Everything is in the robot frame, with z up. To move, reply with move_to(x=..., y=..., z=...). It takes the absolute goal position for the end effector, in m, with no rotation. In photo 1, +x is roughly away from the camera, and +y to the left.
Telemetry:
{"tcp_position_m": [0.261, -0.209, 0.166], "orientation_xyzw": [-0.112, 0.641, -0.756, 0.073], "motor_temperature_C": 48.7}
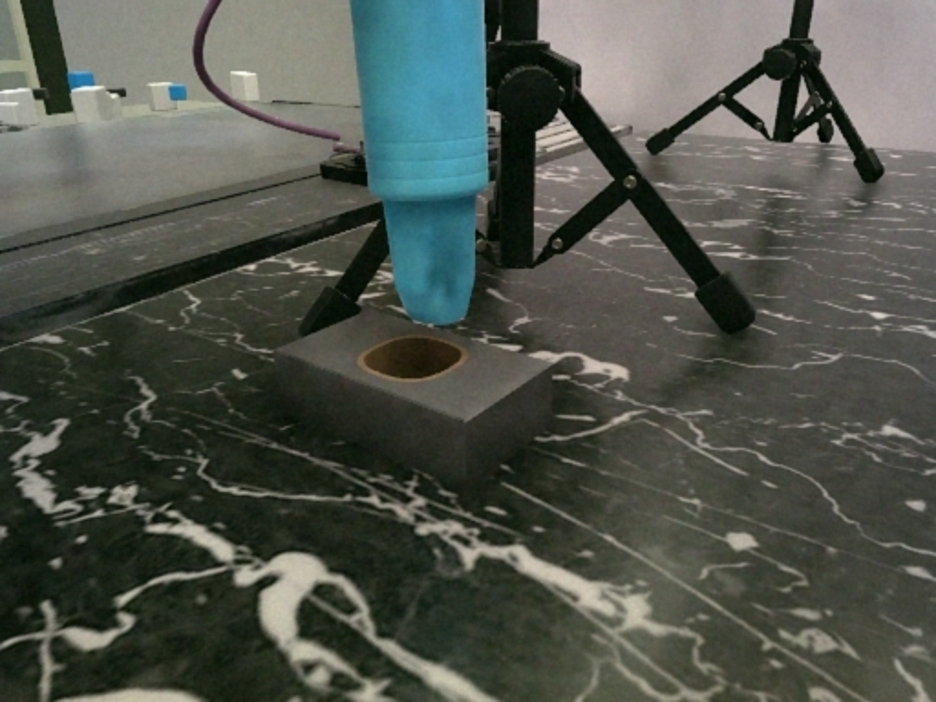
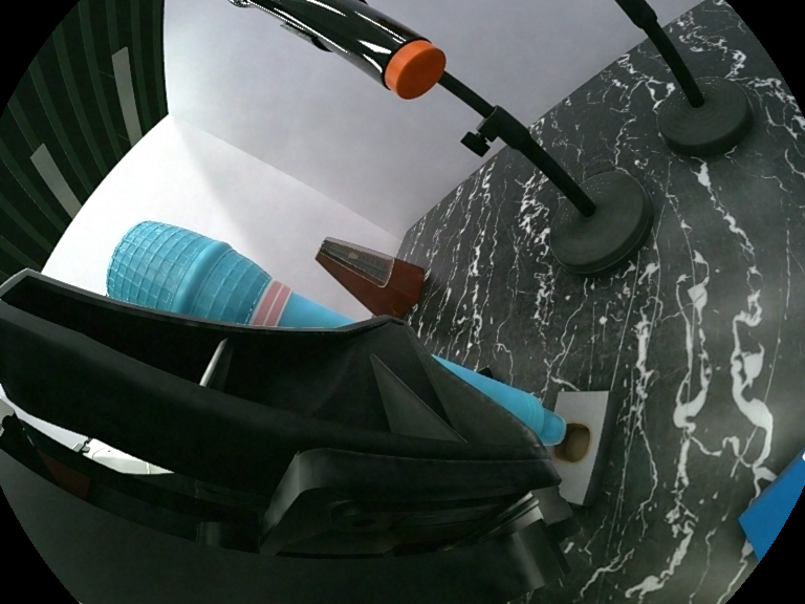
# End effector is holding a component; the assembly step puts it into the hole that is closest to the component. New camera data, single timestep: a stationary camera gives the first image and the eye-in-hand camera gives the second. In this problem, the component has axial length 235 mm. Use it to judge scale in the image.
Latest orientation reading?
[-0.112, 0.641, -0.756, 0.073]
